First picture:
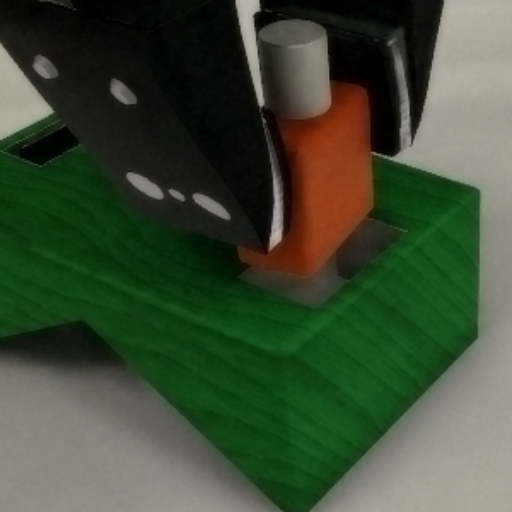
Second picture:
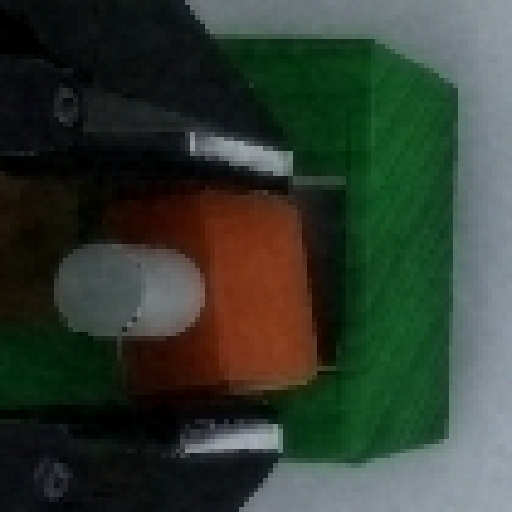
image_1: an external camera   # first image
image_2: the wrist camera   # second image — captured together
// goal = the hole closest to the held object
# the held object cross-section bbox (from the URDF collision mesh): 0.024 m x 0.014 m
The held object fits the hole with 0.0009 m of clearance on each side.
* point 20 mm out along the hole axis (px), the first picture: (317, 144)
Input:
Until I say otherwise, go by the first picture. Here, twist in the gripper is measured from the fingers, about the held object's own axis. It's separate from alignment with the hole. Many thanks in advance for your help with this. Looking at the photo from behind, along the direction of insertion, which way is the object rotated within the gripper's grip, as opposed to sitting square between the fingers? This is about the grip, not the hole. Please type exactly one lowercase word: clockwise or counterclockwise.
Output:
counterclockwise
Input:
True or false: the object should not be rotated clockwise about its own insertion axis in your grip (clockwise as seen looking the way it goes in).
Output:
False
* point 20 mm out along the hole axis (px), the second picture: (204, 265)
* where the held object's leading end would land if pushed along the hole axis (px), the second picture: (278, 297)
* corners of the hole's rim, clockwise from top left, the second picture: (223, 170), (345, 173), (338, 373), (216, 369)
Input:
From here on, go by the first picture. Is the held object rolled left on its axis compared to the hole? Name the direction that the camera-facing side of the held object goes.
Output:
no
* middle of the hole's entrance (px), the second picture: (280, 271)
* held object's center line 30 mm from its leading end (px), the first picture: (294, 69)
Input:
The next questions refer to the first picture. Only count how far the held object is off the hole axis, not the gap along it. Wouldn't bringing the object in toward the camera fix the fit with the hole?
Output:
No
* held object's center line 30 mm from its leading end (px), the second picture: (131, 291)
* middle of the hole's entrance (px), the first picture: (324, 249)
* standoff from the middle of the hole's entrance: 4 mm
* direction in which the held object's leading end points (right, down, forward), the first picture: [0.00, 0.84, 0.55]
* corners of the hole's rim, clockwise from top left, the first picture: (233, 273), (332, 200), (410, 227), (315, 306)
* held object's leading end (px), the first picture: (308, 238)
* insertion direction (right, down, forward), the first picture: [-0.01, 0.83, 0.55]
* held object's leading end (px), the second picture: (263, 297)
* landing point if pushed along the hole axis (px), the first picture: (310, 259)
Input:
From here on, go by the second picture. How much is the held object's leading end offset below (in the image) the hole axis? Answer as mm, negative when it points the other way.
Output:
4
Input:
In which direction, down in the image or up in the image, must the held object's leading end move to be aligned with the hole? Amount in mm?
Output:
up, 4 mm
